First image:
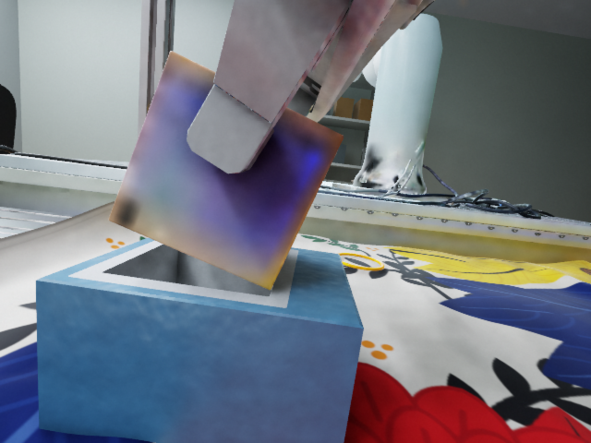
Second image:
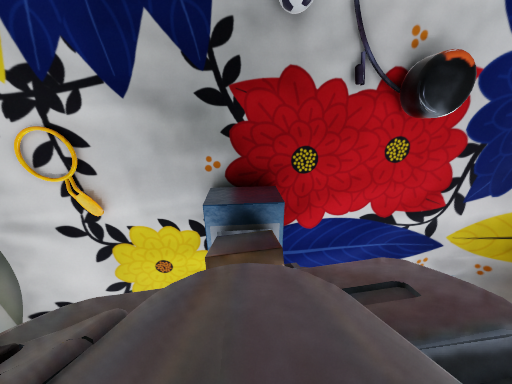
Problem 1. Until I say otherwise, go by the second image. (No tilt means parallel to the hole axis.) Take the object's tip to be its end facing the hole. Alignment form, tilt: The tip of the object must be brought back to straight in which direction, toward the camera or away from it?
The tip must be brought back 18.0° toward the camera.
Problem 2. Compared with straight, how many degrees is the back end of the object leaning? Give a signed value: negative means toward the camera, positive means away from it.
-18.0°
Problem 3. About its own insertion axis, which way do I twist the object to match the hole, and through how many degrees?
Clockwise, through 4.5 degrees.
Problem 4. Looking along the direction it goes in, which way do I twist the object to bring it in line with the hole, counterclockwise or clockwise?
Twist it 4.5° clockwise.
